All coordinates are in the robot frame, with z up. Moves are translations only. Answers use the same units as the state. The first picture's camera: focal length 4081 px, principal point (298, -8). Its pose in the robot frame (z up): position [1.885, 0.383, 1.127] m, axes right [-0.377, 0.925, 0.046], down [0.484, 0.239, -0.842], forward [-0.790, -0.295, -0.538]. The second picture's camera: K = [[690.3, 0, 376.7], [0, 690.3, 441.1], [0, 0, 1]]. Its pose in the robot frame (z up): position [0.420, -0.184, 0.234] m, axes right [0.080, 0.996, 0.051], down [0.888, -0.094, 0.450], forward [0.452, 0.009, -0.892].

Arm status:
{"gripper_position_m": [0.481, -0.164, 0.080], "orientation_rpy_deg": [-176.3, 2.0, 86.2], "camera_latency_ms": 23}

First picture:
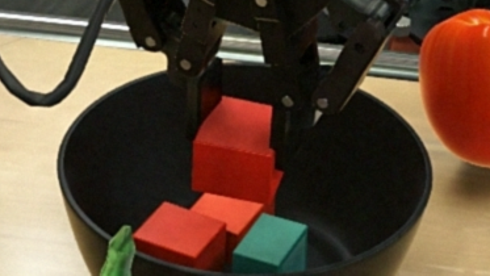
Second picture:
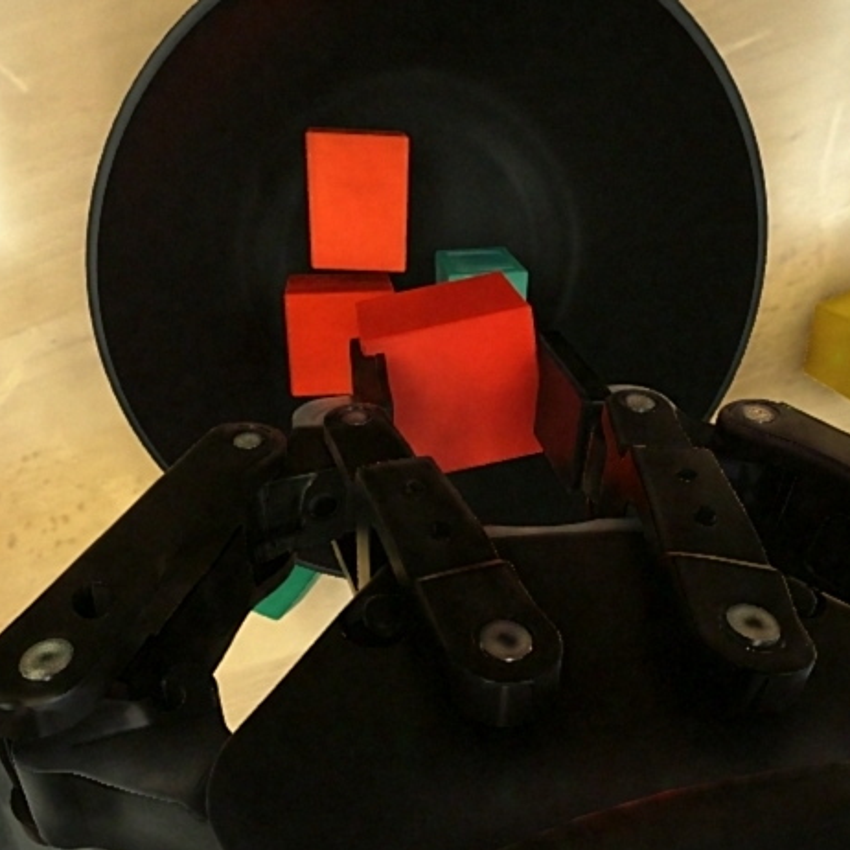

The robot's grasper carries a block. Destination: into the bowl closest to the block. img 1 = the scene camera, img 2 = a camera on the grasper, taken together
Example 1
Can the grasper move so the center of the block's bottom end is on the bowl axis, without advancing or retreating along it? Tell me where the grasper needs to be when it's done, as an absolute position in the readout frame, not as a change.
[0.472, -0.166, 0.080]
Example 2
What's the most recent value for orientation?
[-176.3, 2.0, 86.2]
